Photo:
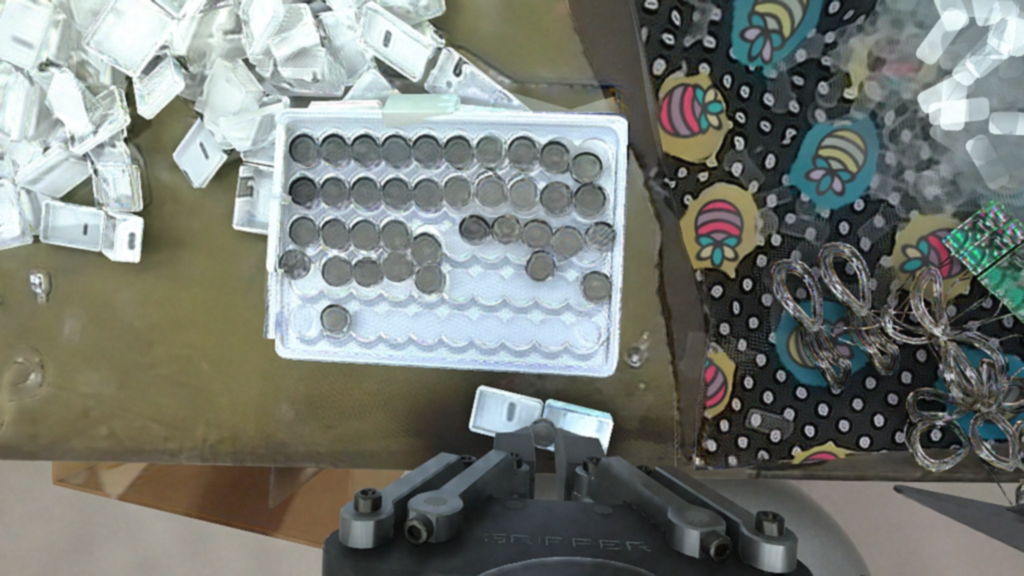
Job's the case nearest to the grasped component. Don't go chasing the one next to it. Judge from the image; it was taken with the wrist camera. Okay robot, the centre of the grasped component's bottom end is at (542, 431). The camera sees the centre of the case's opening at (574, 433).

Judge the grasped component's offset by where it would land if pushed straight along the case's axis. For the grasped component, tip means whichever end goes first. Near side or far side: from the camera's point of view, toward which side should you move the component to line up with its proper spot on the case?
Far side

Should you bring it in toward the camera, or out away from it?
Out away from it
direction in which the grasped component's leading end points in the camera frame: [0.02, -0.08, 1.00]
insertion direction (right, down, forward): [0.10, -0.07, 0.99]
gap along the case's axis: 3.5 mm
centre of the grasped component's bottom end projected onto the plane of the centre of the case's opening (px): (542, 428)
